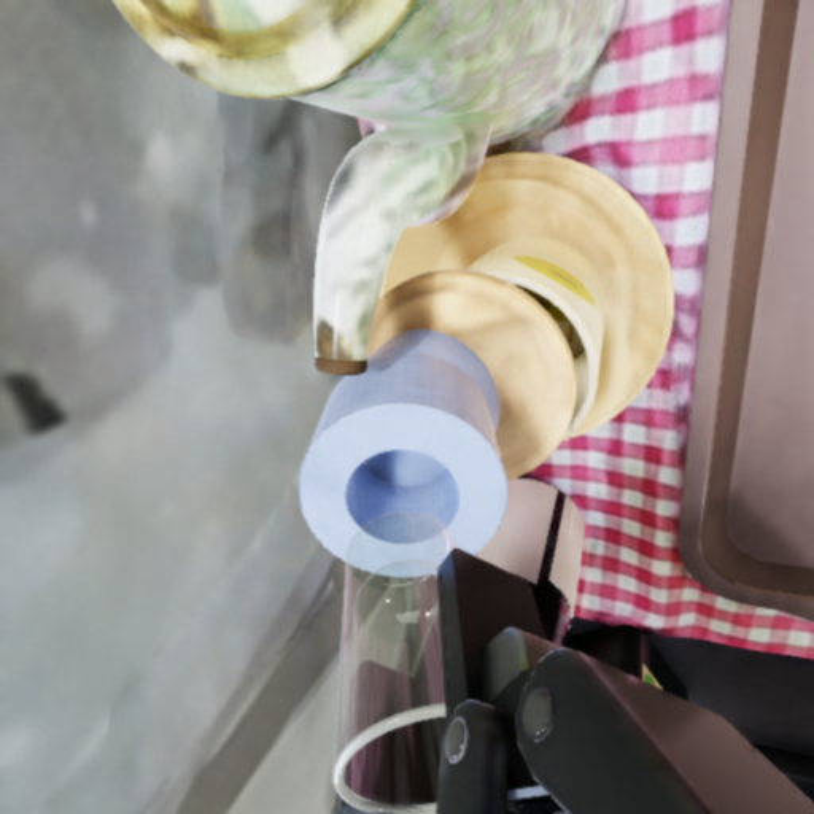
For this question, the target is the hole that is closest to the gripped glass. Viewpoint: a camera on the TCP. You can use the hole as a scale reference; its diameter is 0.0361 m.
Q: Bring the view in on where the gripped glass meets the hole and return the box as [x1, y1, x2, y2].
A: [150, 350, 600, 800]
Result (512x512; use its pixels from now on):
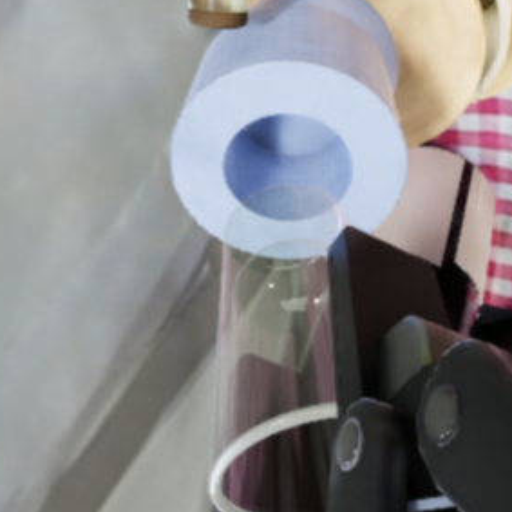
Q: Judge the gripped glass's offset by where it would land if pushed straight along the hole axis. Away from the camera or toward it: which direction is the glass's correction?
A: Toward the camera.
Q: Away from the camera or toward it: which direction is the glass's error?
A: Away from the camera.
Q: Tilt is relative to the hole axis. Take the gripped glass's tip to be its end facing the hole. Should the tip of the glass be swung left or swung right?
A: It should be swung right.
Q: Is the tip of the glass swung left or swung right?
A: It's swung left.
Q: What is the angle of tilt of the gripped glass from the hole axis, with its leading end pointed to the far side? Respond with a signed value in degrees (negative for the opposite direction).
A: -5
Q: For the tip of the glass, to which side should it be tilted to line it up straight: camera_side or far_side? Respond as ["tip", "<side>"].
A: ["tip", "far_side"]
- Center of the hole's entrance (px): [287, 170]
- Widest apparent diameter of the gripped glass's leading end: 121 px
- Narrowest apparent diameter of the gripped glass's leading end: 85 px
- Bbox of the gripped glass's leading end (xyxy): [224, 180, 343, 268]
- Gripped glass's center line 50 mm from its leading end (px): [321, 438]
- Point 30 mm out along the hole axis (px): [283, 246]
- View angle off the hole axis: 36°
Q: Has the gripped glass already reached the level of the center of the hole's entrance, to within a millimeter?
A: No
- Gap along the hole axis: 20.2 mm
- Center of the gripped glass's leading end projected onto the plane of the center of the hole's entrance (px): [287, 177]
